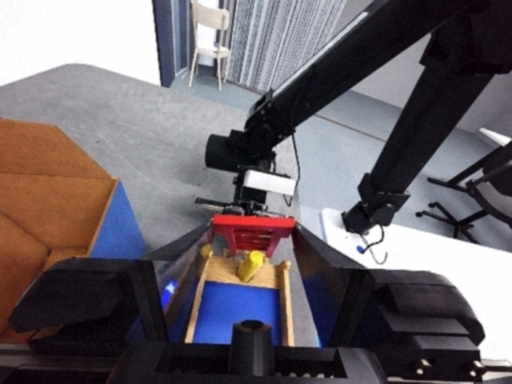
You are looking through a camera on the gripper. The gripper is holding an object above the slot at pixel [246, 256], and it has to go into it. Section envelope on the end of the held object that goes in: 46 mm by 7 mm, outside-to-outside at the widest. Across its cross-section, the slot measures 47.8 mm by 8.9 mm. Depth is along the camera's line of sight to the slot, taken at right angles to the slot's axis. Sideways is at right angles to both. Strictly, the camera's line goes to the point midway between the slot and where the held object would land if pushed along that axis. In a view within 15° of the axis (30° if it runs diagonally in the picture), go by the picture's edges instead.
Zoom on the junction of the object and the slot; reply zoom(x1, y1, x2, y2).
zoom(200, 160, 330, 290)
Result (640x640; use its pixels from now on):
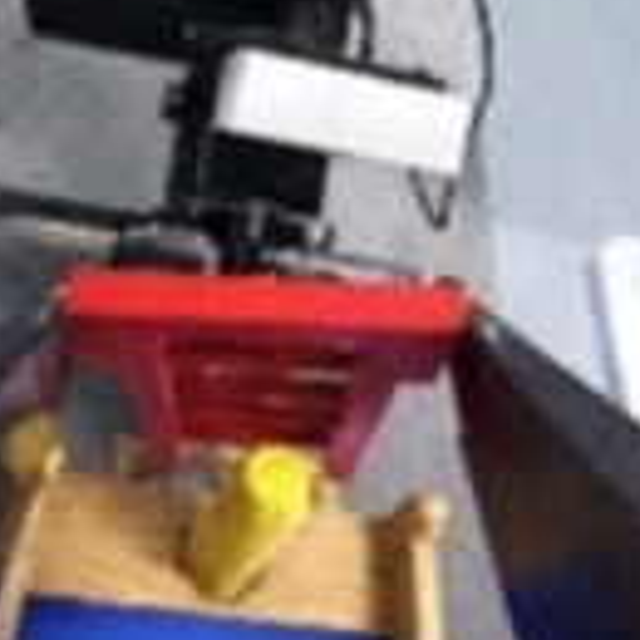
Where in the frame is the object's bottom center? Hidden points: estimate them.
[252, 468]
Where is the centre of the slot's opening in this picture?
[227, 476]
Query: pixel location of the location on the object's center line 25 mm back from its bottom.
[254, 440]
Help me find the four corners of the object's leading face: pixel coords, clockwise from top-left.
[161, 453], [343, 461], [343, 482], [159, 474]
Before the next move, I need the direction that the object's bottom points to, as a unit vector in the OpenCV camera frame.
[-0.04, 0.53, 0.85]
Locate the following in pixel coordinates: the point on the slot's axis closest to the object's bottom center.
[251, 434]
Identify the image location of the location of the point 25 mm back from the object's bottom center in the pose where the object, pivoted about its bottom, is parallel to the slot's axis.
[280, 423]
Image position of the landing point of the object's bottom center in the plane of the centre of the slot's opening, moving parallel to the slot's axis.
[227, 507]
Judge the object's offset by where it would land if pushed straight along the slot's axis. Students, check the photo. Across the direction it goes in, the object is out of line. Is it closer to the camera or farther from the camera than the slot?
Closer
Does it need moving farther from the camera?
Yes.
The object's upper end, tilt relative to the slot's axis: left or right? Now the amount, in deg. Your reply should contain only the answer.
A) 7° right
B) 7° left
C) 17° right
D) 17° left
B
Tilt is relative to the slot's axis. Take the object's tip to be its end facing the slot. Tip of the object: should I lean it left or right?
Left.
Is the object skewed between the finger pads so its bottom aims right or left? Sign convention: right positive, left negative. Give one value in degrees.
-1
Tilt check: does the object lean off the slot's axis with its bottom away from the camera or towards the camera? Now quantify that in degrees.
away, 15°
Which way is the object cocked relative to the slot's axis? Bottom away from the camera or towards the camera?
away
